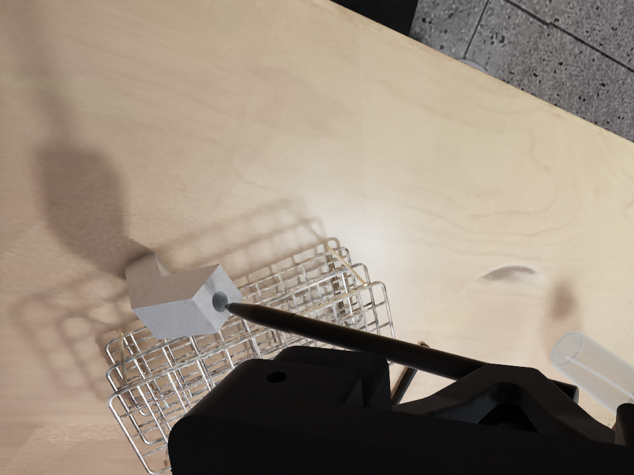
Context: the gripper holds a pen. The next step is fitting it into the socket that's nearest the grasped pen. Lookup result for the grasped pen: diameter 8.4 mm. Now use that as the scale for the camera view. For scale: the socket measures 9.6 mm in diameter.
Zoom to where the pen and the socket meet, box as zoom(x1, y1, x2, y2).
zoom(180, 260, 280, 360)
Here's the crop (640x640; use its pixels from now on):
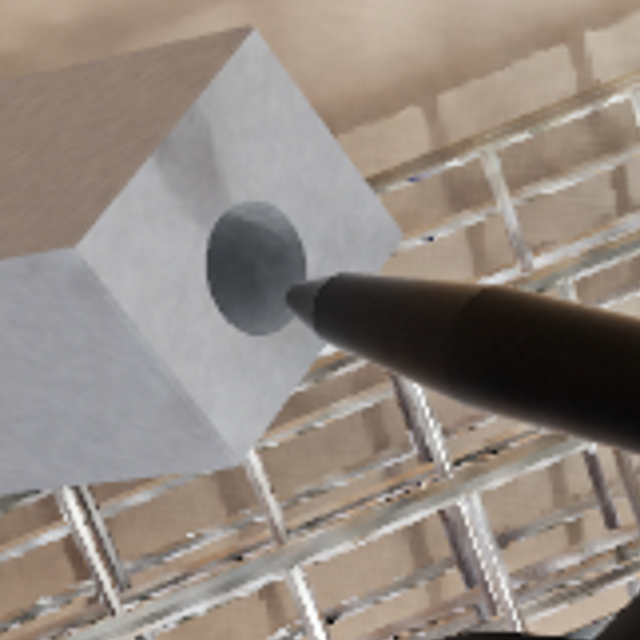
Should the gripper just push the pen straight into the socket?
No. Swing the pen's back end 16° toward the top of the picture and 5° away from the viewer, pivoting on its leading end. Shift the pen 2 mm toward the top of the picture and 1 mm away from the viewer. Then slide it straight in.
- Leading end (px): [293, 296]
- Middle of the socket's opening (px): [257, 267]
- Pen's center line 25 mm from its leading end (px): [545, 364]
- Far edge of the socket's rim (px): [306, 259]
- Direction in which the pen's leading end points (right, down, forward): [-0.76, -0.09, 0.64]
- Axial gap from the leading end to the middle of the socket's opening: 4 mm
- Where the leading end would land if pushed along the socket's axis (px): [252, 302]
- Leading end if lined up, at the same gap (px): [298, 260]
